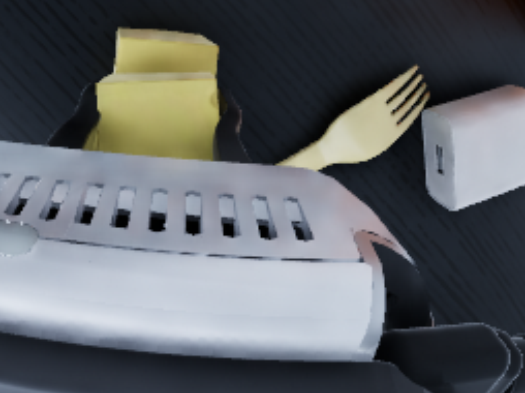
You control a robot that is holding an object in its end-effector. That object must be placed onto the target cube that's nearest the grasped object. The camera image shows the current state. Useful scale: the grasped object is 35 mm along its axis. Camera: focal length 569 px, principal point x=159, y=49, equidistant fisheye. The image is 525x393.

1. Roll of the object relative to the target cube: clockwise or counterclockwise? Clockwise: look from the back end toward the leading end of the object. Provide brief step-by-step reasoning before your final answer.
Across its leading end, its midline runs from x=112, y=122 to x=213, y=120
Matched to the target cube, that would run from x=112, y=116 to x=213, y=127
So it's rolled about 7° counterclockwise
Answer: counterclockwise
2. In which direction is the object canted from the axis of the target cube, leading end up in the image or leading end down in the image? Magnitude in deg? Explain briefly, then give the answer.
Leading end at x=163, y=121
30 mm back along its center line: x=160, y=138
If it were straight, that would be at x=170, y=149
The difference has a component of 10.5 px up in the image
At about 3.35 px/mm, that's 10.5 / 3.35 = 3.1 mm
Its back end leans asin(3.1 / 30) = 6° that way, so its leading end points down in the image
Answer: down, 6°
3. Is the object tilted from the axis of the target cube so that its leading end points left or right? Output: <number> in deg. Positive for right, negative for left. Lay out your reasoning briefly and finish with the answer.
Leading end at x=163, y=121
30 mm back along its center line: x=160, y=138
If it were straight, that would be at x=170, y=149
The difference has a component of 9.7 px left
At about 3.51 px/mm, that's 9.7 / 3.51 = 2.8 mm
Its back end leans asin(2.8 / 30) = 5° that way, so its leading end points right
Answer: 5
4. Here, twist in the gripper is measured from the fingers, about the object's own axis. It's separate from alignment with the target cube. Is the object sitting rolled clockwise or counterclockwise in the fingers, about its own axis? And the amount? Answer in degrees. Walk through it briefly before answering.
Across its leading end, its midline runs from x=112, y=122 to x=213, y=120
Square in the fingers, that would run from x=112, y=116 to x=213, y=126
So it's rolled about 7° counterclockwise
Answer: counterclockwise, 7°
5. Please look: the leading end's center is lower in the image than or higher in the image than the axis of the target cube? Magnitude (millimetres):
lower, 9.7 mm
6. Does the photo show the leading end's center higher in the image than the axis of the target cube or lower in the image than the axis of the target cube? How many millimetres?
lower, 9.7 mm
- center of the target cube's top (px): x=164, y=90
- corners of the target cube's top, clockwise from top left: x=119, y=36, x=220, y=46, x=207, y=142, x=109, y=134
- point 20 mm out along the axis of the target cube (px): x=169, y=104
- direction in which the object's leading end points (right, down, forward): [0.03, -0.03, 1.00]
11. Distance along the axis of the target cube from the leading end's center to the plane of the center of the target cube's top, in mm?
Hard to tell when looking along the axis: probably 0 to 19 mm. A side view would settle it.
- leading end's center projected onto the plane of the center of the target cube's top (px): x=162, y=118
